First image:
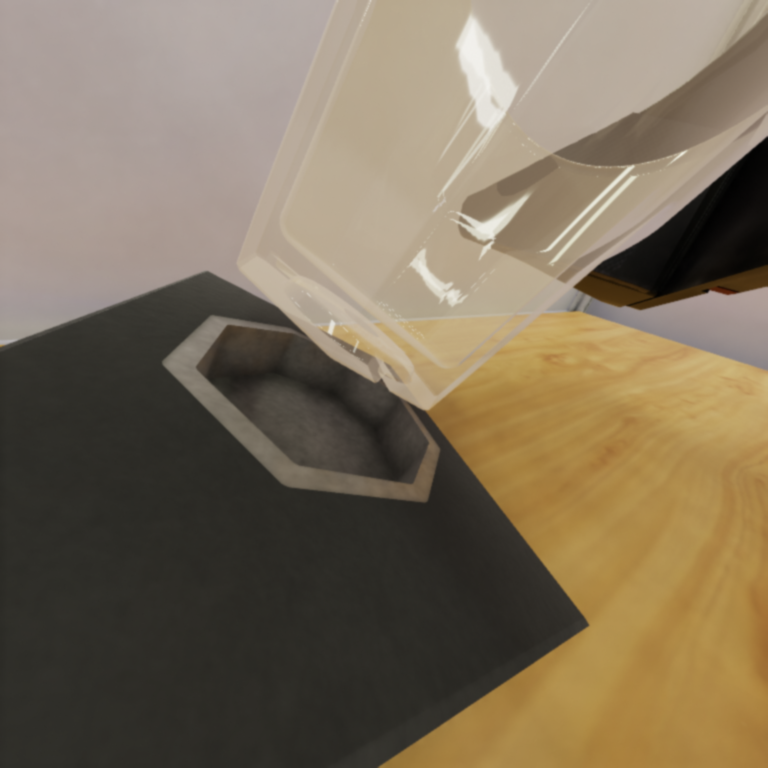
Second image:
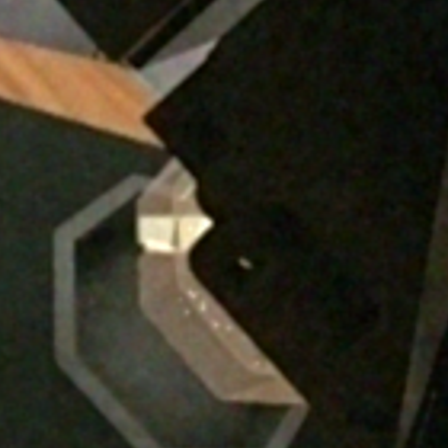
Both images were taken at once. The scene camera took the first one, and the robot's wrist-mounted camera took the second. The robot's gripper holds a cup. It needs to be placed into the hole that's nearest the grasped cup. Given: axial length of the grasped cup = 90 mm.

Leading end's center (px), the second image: (252, 273)
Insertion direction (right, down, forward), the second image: [-0.66, 0.54, 0.52]
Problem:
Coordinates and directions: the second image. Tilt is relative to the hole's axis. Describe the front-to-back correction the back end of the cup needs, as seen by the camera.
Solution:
Leaning away from the camera
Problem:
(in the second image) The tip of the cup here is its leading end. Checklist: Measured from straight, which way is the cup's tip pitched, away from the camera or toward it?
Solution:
The tip is pitched 4.9° away from the camera.
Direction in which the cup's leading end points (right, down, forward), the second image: [-0.65, 0.48, 0.59]
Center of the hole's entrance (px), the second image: (199, 314)
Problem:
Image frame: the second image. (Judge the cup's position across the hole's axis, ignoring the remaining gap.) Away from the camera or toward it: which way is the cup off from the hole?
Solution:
away
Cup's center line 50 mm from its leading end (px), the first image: (474, 172)
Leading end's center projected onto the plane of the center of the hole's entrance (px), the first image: (326, 379)
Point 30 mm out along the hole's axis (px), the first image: (389, 305)
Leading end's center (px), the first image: (354, 332)
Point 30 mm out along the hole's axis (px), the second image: (273, 258)
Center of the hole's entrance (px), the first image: (337, 388)
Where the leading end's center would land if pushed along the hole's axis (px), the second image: (210, 304)
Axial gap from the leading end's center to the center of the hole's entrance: 17.6 mm
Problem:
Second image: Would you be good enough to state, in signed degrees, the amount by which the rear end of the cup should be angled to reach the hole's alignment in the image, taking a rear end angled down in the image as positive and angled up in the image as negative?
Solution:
-2.9°
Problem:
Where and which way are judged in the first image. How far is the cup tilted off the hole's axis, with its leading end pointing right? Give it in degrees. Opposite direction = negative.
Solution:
-5.7
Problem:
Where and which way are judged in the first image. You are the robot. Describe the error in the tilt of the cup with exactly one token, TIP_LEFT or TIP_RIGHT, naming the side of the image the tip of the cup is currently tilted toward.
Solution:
TIP_LEFT
